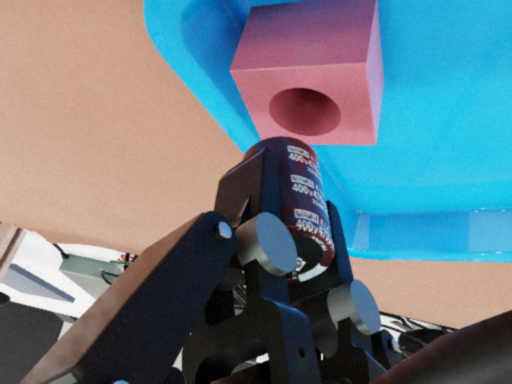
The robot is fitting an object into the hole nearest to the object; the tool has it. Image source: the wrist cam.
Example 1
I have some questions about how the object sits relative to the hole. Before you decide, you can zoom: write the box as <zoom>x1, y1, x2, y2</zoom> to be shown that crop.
<zoom>190, 50, 470, 330</zoom>
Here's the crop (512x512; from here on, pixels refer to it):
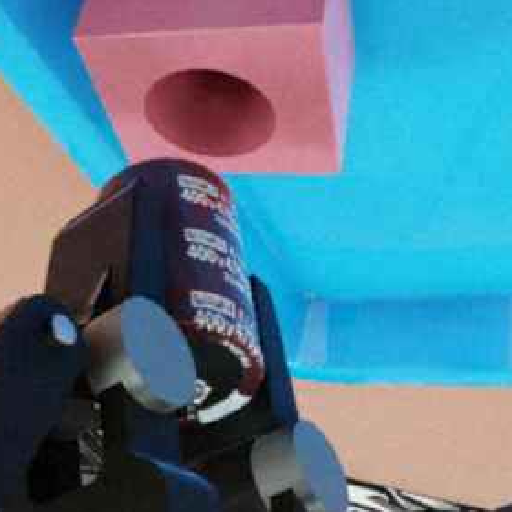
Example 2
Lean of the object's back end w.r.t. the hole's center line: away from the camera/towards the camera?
towards
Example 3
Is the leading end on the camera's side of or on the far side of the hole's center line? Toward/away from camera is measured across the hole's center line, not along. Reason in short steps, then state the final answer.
Leading end at (163, 211), hole at (209, 116)
Gap along the axis ≈ 31.6 mm
Pushed straight in, it lands at (190, 103)
Its miss has a component of 8.5 px towards the camera
Scale that way ≈ 2.67 px/mm
Offset = 8.5 / 2.67 = 3.2 mm
Answer: camera's side
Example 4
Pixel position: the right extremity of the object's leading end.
(232, 217)
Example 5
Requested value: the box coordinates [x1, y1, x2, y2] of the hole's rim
[143, 69, 275, 157]
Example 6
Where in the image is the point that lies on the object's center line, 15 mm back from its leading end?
(167, 259)
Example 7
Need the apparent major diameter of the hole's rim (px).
134
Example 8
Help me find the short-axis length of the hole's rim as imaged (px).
85
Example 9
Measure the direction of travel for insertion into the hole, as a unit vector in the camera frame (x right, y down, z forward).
[0.23, -0.85, 0.47]
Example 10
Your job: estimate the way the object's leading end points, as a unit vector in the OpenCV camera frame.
[-0.02, -0.70, 0.71]
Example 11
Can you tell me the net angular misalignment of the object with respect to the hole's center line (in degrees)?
22
